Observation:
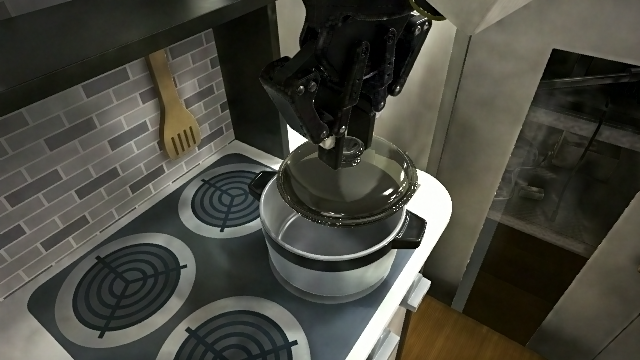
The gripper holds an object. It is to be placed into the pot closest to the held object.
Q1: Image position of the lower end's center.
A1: [346, 181]
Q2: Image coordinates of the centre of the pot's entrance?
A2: [332, 199]
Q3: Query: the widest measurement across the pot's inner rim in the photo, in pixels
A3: 140 px
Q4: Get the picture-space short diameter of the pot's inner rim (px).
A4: 98 px
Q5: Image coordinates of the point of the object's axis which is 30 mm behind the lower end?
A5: [345, 153]
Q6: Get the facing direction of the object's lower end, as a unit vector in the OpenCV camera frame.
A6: [0.06, 0.77, 0.64]
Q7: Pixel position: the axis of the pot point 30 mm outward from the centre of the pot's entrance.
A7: [331, 172]
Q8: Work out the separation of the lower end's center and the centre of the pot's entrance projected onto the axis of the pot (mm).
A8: 7.7 mm
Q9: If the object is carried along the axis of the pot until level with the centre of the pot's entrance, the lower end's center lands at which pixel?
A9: [346, 188]
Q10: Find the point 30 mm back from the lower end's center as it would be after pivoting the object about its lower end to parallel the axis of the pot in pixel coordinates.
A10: [346, 154]
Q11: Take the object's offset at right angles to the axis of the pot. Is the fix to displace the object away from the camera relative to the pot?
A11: No
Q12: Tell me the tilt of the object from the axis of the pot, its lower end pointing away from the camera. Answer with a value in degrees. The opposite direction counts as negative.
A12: -1
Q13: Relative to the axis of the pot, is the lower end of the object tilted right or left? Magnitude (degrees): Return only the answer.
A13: right, 2 degrees
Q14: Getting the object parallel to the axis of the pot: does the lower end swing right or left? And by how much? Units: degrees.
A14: left, 2 degrees
